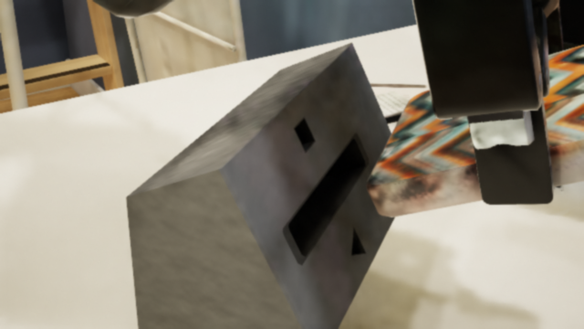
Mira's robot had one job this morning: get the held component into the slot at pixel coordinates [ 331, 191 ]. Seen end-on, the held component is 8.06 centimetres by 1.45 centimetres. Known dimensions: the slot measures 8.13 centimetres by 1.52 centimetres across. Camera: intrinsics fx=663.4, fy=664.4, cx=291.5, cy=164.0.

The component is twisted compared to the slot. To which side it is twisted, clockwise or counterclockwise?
Counterclockwise
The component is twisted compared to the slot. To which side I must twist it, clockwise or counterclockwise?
Clockwise
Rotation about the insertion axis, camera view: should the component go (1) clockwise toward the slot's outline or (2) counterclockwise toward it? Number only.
1
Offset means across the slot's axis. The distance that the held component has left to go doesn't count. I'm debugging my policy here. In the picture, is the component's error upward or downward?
Upward
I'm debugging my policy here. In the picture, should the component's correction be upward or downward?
Downward
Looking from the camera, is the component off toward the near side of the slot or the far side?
Far side
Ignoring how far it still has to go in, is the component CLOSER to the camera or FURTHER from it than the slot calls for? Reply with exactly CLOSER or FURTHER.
FURTHER
